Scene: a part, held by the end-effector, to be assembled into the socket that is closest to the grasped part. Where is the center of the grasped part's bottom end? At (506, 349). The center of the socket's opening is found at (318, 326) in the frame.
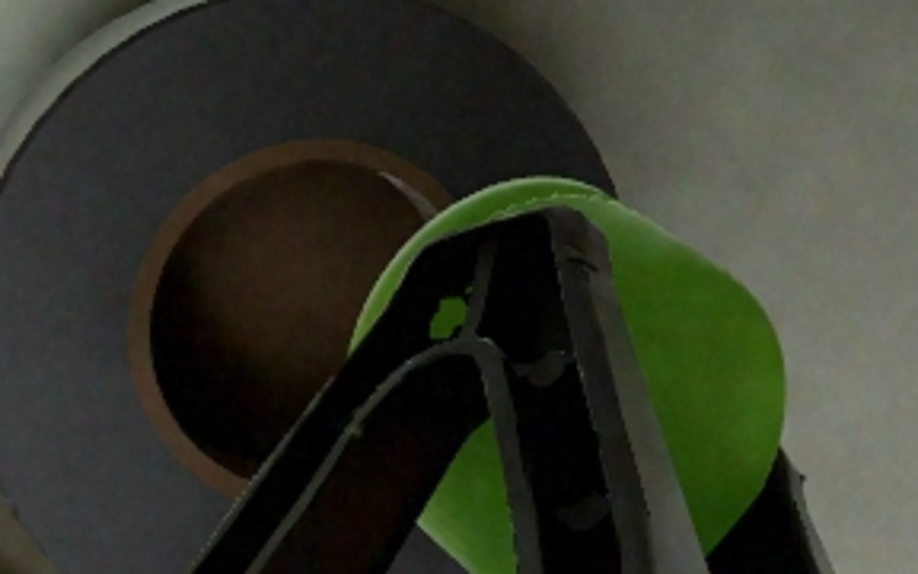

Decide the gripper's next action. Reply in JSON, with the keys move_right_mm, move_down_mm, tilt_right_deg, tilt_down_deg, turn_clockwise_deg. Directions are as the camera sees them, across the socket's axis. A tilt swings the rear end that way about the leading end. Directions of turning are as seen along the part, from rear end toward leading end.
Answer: {"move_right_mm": -7.5, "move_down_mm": 4.0, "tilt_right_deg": -14, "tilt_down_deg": -14, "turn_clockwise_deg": 0}
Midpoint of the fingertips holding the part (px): (611, 357)
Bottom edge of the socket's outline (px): (319, 490)
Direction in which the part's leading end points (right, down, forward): [-0.53, -0.31, 0.79]
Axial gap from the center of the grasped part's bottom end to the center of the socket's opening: 36.0 mm
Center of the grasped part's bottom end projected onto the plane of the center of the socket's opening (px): (393, 280)
